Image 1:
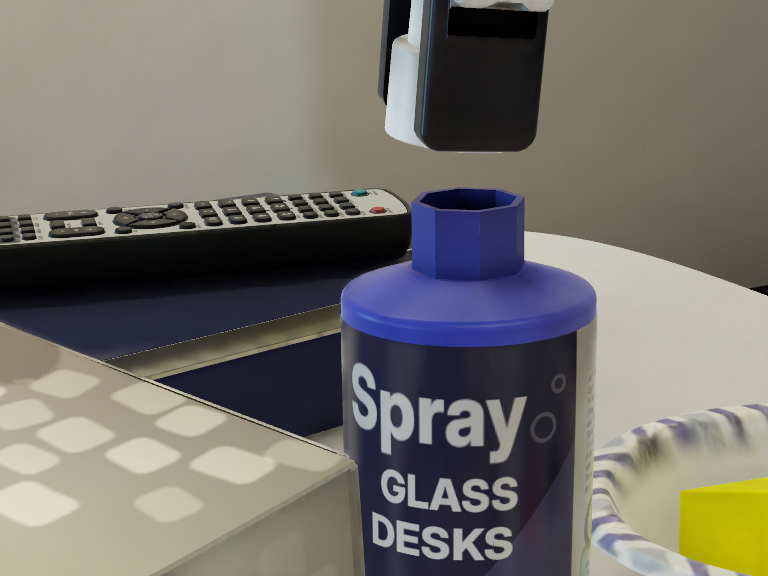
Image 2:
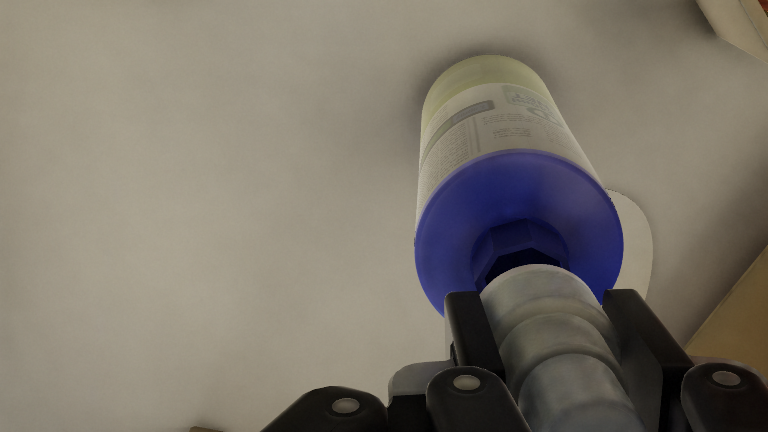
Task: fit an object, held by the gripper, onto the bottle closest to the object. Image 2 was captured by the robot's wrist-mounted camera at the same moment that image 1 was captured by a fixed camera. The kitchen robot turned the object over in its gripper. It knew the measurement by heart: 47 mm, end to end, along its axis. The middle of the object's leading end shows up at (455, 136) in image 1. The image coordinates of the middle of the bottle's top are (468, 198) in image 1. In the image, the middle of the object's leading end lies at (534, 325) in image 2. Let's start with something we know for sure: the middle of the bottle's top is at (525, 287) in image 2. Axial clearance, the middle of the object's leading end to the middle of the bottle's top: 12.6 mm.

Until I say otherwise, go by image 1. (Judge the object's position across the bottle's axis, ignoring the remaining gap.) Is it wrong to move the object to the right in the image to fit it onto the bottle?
No
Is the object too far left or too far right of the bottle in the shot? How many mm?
Left, 2.2 mm
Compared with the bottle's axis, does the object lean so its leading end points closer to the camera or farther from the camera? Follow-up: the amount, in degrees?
Farther, 2°
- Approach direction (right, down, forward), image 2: [0.05, -0.37, 0.93]
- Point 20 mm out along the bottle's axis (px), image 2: (535, 333)
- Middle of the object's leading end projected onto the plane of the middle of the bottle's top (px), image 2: (527, 297)
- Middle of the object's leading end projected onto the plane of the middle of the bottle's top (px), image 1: (457, 200)
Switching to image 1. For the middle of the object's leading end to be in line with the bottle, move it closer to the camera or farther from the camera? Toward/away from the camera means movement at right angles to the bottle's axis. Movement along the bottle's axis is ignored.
Farther
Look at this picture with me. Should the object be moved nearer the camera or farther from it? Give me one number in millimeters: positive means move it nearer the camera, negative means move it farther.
-1.3 mm
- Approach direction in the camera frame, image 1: [0.03, 0.96, 0.28]
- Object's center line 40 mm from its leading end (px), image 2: (579, 425)
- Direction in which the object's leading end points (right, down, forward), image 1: [-0.08, 0.95, 0.31]
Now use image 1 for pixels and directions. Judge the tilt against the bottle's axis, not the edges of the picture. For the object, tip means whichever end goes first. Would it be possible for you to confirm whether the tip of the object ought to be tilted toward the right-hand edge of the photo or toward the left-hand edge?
It ought to be tilted toward the right-hand edge.
